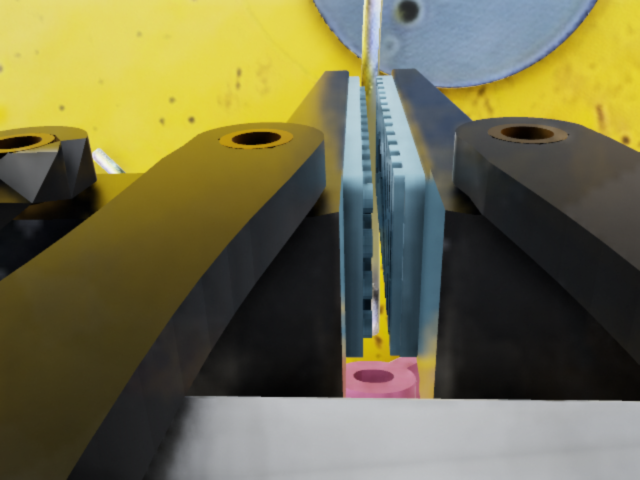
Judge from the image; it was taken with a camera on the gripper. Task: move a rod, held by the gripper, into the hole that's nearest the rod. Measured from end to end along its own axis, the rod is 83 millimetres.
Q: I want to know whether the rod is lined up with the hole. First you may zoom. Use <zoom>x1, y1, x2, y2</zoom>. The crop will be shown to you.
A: <zoom>220, 120, 500, 400</zoom>
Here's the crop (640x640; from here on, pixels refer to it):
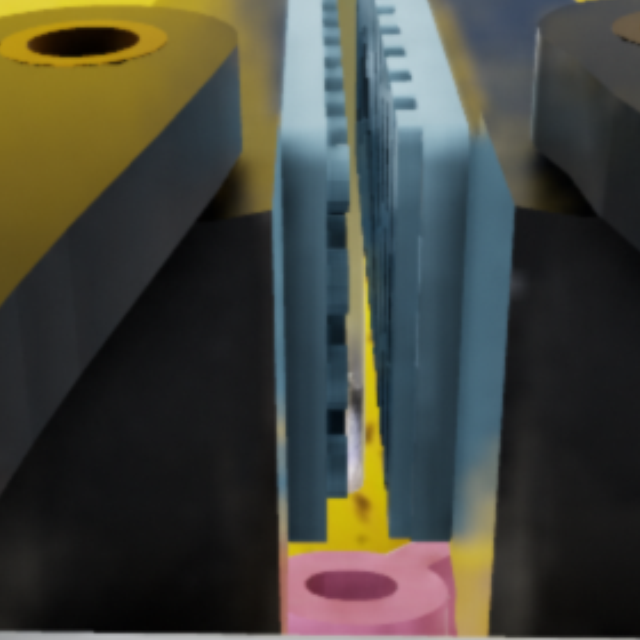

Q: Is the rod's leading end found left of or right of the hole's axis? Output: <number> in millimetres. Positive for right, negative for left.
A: -0.7

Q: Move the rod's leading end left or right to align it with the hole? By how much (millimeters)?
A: 0.7 mm right

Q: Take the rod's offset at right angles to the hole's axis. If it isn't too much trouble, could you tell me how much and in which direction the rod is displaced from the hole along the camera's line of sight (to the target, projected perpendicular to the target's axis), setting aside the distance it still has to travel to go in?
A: 3.8 mm away from the camera

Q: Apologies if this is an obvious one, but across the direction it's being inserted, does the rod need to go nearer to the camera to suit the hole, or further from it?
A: nearer

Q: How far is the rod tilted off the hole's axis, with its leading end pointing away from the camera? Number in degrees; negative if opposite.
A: 15.6
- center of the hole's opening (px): (351, 585)
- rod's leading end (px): (346, 486)
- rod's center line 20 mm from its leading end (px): (350, 308)
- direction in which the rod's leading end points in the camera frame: [0.02, 0.91, 0.42]
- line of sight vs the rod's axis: 56.3 deg
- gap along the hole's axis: 9.0 mm
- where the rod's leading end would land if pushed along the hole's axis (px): (344, 570)
